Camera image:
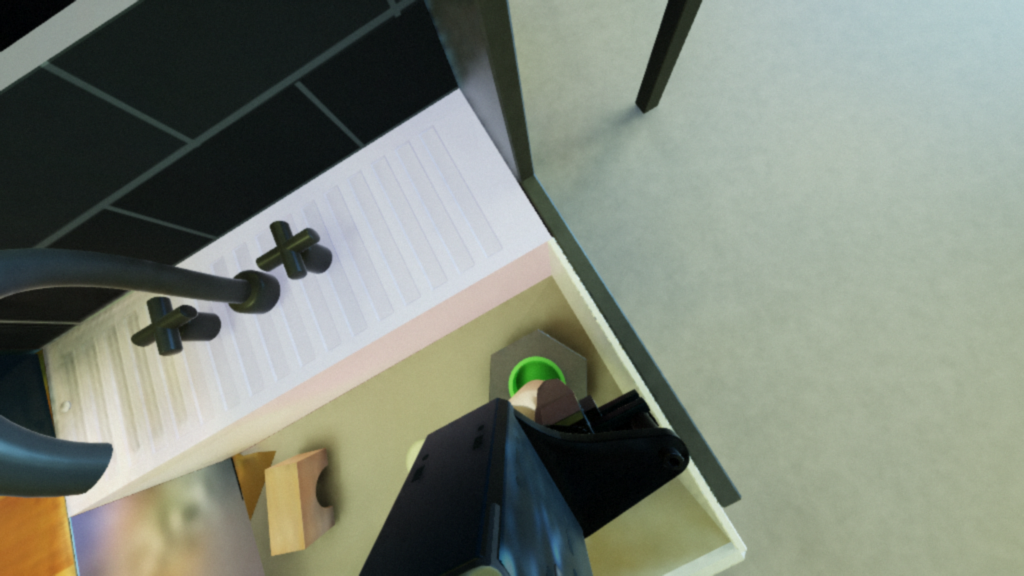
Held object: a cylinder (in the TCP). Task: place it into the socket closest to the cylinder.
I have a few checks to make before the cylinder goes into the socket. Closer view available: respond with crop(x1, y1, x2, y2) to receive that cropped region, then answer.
crop(490, 330, 630, 470)
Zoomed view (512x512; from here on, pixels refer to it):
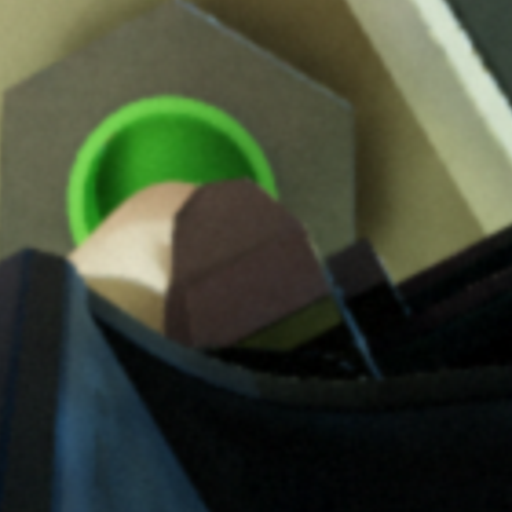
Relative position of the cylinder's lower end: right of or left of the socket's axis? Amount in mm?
Right, 1 mm
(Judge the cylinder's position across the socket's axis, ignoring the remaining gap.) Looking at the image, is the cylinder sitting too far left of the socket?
No
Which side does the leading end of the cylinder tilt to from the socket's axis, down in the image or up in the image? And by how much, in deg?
Down, 1.4°
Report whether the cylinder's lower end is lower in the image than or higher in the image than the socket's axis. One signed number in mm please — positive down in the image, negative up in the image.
10
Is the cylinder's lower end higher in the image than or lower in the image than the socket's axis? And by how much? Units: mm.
Lower, 10 mm
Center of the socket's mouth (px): x=171, y=204
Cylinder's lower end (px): x=177, y=261
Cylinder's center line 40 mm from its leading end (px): x=153, y=310
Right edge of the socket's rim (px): x=262, y=206
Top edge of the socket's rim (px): x=170, y=112
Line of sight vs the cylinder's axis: 11.5°
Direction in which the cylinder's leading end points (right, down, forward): [0.18, 0.18, 0.97]
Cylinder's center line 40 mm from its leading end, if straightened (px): x=159, y=317
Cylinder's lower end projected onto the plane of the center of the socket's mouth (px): x=178, y=258
